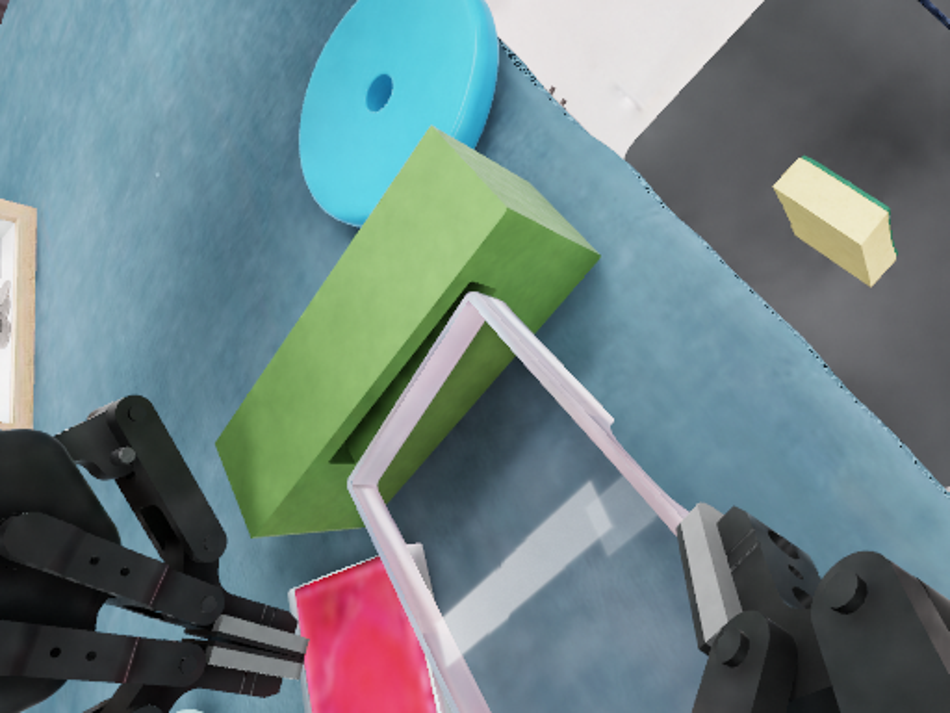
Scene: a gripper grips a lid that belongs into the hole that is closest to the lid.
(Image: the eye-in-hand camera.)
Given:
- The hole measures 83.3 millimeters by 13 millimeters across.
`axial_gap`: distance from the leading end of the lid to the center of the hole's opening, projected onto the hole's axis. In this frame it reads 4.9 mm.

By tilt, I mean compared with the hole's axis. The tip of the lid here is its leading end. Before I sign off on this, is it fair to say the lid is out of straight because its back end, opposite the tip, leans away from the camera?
No
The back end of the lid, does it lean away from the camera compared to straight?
No
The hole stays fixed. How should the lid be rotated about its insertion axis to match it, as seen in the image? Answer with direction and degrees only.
clockwise 2 degrees
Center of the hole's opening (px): (408, 380)
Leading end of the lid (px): (416, 393)
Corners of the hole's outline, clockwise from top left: (470, 280), (497, 289), (355, 463), (326, 463)
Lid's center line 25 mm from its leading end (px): (450, 445)
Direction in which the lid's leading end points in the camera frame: [-0.47, -0.59, 0.66]
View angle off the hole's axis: 57 deg
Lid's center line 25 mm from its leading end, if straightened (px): (453, 452)
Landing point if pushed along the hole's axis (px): (409, 382)
